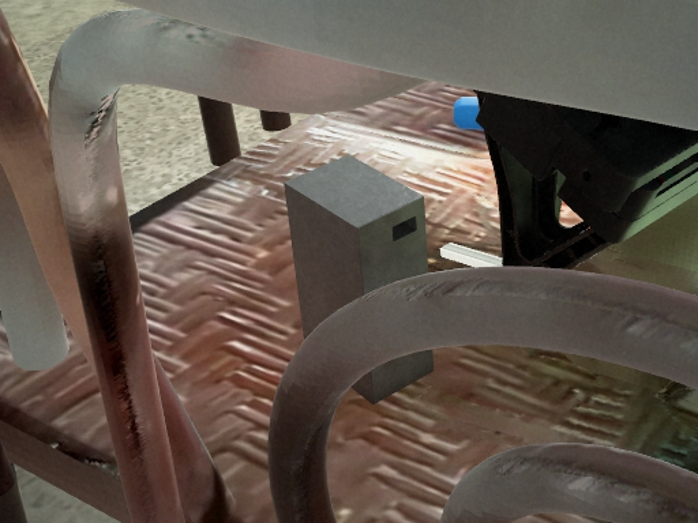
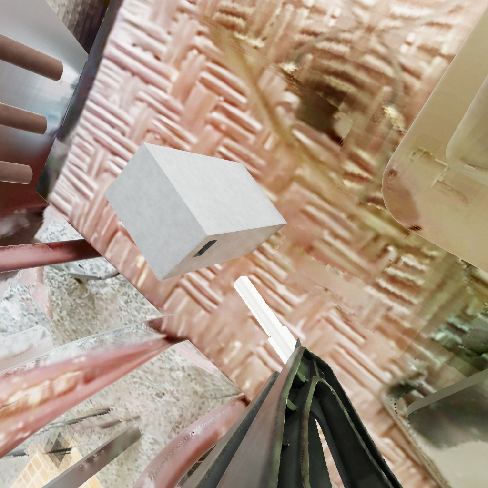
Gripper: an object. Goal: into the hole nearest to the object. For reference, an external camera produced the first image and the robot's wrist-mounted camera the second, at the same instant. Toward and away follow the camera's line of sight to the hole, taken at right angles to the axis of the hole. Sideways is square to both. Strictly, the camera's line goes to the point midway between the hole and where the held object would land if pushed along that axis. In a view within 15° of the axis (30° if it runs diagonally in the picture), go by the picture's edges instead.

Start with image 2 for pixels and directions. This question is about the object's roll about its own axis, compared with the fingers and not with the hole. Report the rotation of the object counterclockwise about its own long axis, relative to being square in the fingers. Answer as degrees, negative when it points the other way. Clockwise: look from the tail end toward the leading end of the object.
1.3

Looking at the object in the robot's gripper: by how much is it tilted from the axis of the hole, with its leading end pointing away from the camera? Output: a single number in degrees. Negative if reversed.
10.3

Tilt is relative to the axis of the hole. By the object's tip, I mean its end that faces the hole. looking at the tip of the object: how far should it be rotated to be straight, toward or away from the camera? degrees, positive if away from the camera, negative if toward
-10.3°

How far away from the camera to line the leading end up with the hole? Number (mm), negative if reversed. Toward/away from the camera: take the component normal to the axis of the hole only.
0

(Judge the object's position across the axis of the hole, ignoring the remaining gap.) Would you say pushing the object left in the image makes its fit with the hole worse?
No
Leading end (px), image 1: (444, 249)
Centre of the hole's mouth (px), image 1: (404, 228)
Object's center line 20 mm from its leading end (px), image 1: (487, 262)
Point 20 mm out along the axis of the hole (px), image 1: (441, 250)
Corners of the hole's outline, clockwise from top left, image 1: (392, 227), (416, 215), (416, 230), (393, 241)
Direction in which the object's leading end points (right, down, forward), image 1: [-0.66, -0.23, 0.72]
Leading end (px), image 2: (239, 279)
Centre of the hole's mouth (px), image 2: (205, 248)
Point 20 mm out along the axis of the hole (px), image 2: (233, 290)
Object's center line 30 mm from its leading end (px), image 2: (286, 346)
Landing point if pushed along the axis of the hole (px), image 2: (213, 242)
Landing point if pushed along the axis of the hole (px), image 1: (412, 230)

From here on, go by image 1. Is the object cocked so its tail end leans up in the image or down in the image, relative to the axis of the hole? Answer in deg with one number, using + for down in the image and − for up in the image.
-10.1
